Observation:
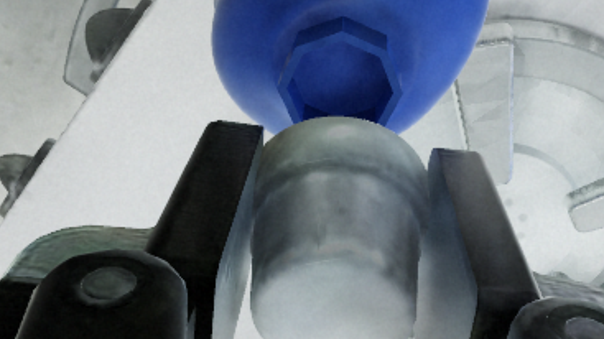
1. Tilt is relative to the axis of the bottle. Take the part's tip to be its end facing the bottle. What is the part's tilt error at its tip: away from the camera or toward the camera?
The tip is off by 5° toward the camera.
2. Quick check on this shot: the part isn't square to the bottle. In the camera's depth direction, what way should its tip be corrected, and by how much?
Away from the camera, 5°
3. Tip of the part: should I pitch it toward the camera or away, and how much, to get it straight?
Away, 5°
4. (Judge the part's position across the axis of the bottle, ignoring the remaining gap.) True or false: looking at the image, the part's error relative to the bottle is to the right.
True
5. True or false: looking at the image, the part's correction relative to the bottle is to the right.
False
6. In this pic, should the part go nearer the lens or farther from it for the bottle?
Nearer
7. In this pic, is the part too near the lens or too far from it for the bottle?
Too far
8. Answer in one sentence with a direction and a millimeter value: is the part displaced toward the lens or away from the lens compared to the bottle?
It is displaced 4 mm away from the lens.
